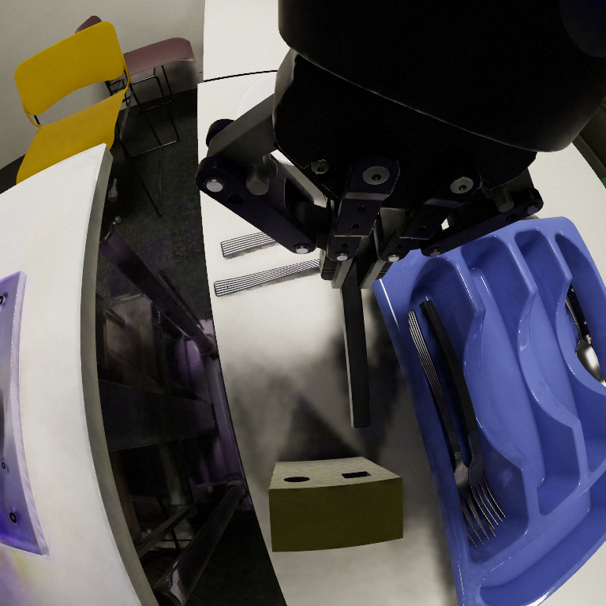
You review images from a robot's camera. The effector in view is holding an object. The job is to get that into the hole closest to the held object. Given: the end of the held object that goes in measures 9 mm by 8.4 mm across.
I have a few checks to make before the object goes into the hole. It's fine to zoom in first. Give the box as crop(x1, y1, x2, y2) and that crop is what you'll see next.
crop(280, 350, 410, 480)
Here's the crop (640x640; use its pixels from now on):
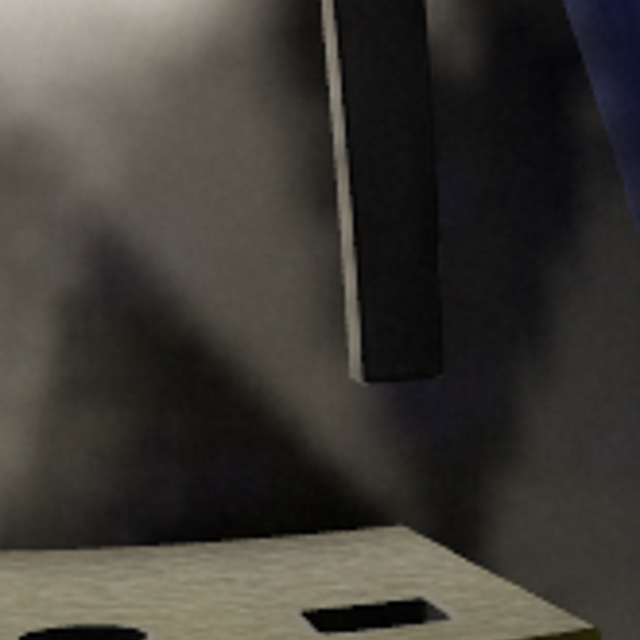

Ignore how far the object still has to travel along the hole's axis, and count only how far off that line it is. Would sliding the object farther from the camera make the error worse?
No

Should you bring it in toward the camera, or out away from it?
Out away from it
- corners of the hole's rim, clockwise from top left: (298, 611), (422, 597), (454, 619), (320, 635)
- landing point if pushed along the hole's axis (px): (408, 619)

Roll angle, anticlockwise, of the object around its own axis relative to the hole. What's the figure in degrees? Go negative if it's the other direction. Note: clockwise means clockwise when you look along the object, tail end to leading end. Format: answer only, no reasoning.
-2.0
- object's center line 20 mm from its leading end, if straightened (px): (384, 190)
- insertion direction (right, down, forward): [0.04, 0.93, -0.36]
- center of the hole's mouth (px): (374, 616)

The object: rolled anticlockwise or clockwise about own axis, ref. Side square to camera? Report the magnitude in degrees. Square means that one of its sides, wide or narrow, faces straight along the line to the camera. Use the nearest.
11.2 degrees anticlockwise
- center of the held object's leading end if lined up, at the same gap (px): (362, 380)
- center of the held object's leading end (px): (396, 379)
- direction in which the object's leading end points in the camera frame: [0.04, 0.94, -0.34]
